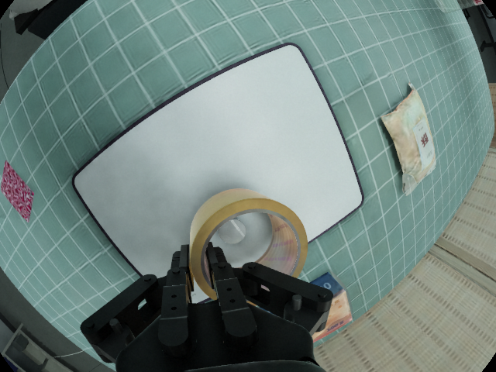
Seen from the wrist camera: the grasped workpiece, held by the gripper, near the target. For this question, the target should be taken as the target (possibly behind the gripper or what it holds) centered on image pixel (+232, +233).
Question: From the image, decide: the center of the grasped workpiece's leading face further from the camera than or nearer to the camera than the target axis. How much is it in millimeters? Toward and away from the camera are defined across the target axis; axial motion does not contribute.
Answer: 0 mm
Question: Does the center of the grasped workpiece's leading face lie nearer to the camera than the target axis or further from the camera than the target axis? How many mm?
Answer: 0 mm
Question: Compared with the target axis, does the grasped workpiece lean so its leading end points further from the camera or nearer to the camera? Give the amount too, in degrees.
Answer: Further, 5.6°
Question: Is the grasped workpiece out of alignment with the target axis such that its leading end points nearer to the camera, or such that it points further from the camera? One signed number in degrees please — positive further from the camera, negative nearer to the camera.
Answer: 5.6
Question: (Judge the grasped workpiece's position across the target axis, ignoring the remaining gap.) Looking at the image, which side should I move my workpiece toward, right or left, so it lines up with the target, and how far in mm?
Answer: Left, 4 mm
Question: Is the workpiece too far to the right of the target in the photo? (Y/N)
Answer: Y
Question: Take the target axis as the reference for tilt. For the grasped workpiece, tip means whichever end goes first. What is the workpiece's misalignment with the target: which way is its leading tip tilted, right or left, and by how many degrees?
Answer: Left, 6.4 degrees
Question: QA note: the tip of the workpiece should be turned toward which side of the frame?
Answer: Right
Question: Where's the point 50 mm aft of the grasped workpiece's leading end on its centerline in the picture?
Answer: [251, 256]
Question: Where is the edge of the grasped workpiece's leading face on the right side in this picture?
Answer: [280, 221]
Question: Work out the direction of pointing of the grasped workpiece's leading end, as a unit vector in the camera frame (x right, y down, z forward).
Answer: [-0.26, -0.11, 0.96]
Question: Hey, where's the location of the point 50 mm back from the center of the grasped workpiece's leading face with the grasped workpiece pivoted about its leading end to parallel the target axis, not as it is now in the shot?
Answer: [246, 263]
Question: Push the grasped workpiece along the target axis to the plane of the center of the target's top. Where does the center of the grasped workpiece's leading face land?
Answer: [236, 231]
